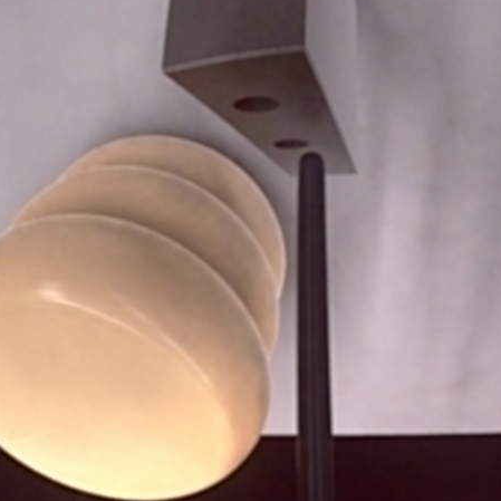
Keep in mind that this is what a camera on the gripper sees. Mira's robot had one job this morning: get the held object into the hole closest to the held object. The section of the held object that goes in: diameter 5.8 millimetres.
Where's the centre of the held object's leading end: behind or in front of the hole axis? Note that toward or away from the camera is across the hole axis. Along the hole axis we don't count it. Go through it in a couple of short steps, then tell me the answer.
Leading end at (311, 152), hole at (291, 144)
Gap along the axis ≈ 3.4 mm
Pushed straight in, it lands at (311, 133)
Its miss has a component of 10.5 px toward the viewer
Scale that way ≈ 1.6 px/mm
Offset = 10.5 / 1.6 = 6.6 mm
So: In front

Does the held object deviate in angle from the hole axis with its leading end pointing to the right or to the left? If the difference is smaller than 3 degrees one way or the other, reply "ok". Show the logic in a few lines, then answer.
Leading end at (311, 152)
50 mm back along its center line: (315, 434)
If it were straight, that would be at (313, 439)
The difference has a component of 1.7 px to the right
At about 5.49 px/mm, that's 1.7 / 5.49 = 0.3 mm
Its rear end leans asin(0.3 / 50) = 0° that way
So: ok

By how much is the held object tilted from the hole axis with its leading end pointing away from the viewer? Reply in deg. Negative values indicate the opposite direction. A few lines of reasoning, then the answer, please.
Leading end at (311, 152)
50 mm back along its center line: (315, 434)
If it were straight, that would be at (313, 439)
The difference has a component of 4.3 px away from the viewer
At about 1.95 px/mm, that's 4.3 / 1.95 = 2.2 mm
Its rear end leans asin(2.2 / 50) = 3° that way, so its leading end points toward the viewer
So: -3
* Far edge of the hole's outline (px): (291, 148)
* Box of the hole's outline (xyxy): [273, 139, 308, 148]
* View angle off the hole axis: 74 degrees
